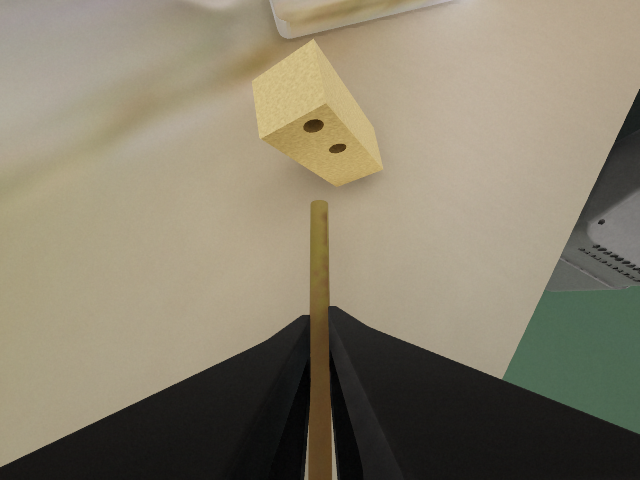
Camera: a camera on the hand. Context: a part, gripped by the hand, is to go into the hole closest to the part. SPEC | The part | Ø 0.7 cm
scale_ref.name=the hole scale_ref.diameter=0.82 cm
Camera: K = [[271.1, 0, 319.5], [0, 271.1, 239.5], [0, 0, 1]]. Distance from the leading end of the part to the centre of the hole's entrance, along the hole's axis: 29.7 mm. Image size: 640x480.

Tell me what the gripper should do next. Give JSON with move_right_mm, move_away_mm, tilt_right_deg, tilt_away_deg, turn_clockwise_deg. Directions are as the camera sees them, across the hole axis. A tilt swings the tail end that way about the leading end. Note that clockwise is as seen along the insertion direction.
{"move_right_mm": 3.1, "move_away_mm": -5.3, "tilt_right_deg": 9, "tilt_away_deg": 6, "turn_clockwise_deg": 0}
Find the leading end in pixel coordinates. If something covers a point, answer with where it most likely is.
(319, 203)
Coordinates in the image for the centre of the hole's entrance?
(313, 126)
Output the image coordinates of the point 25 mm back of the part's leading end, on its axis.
(319, 267)
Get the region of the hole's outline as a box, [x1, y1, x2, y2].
[303, 119, 323, 132]
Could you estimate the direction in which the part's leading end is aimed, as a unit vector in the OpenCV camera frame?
[0.00, -0.95, 0.30]
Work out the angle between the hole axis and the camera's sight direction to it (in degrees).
55
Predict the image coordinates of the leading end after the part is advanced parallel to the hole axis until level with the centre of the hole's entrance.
(307, 135)
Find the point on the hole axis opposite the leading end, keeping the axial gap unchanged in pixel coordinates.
(326, 197)
